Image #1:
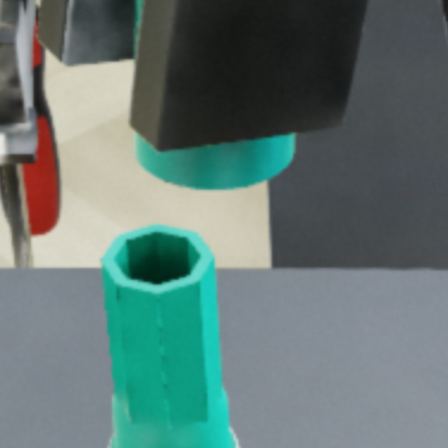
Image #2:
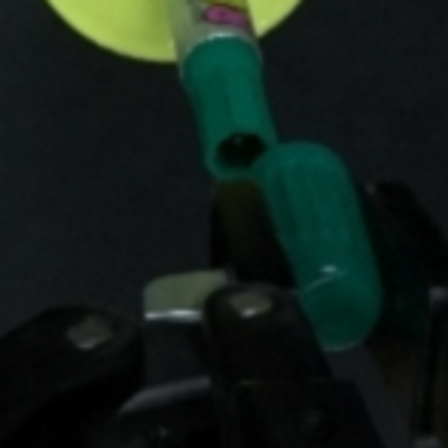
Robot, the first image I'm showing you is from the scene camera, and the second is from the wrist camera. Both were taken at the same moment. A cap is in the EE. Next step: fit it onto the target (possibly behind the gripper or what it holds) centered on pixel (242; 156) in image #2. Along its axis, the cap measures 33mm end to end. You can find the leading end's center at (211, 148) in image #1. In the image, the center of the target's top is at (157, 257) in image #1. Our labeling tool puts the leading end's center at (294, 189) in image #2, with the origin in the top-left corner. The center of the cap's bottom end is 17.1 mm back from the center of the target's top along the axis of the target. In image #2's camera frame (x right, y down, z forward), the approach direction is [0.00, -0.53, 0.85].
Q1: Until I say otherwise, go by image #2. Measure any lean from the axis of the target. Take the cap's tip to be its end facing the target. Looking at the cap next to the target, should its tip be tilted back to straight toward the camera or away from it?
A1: Its tip should be tilted back toward the camera.
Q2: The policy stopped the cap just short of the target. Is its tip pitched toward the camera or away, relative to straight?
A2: Its tip is pitched away from the camera.
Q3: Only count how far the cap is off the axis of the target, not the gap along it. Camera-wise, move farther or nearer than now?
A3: Farther
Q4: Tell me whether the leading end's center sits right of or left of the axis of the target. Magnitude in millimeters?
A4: right, 7 mm
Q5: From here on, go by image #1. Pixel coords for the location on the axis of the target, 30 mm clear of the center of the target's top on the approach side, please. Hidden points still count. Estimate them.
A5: (138, 40)
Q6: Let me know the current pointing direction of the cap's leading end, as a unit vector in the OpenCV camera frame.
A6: [0.11, 0.86, 0.49]
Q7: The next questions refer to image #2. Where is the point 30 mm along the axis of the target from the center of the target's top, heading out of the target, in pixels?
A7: (267, 263)
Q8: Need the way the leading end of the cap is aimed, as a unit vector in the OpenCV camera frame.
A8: [0.02, -0.47, 0.88]
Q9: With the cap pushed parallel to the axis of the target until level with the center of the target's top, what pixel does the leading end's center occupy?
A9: (277, 132)
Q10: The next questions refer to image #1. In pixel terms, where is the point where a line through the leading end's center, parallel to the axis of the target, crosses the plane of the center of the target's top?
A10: (218, 270)
